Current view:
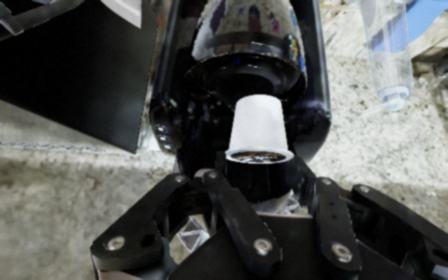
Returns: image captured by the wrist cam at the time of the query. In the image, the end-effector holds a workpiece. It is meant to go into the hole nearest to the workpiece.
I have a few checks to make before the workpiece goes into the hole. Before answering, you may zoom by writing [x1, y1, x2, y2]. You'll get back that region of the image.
[180, 30, 340, 190]
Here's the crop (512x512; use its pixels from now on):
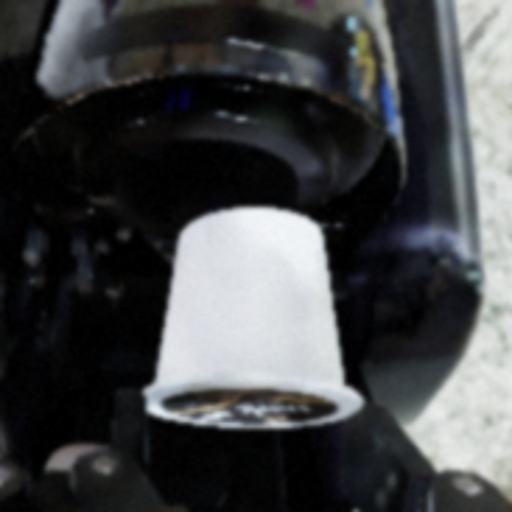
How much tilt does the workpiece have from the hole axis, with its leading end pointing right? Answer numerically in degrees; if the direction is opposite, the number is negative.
-1
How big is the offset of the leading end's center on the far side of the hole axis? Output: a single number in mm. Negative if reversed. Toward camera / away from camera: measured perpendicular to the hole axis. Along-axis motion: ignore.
+8.2
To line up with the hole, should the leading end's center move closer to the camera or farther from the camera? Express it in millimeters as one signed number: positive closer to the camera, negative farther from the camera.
+8.2
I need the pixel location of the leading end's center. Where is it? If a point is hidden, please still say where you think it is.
(249,241)
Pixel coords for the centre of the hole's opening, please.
(202,190)
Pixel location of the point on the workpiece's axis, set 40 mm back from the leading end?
(248,395)
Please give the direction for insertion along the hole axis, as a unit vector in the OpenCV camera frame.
[0.06, -0.97, 0.24]
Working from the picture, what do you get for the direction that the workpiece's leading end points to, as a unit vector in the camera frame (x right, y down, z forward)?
[0.05, -0.96, 0.27]
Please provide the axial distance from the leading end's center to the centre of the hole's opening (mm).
9.9 mm
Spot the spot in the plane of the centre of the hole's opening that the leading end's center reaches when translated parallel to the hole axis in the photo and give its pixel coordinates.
(250,205)
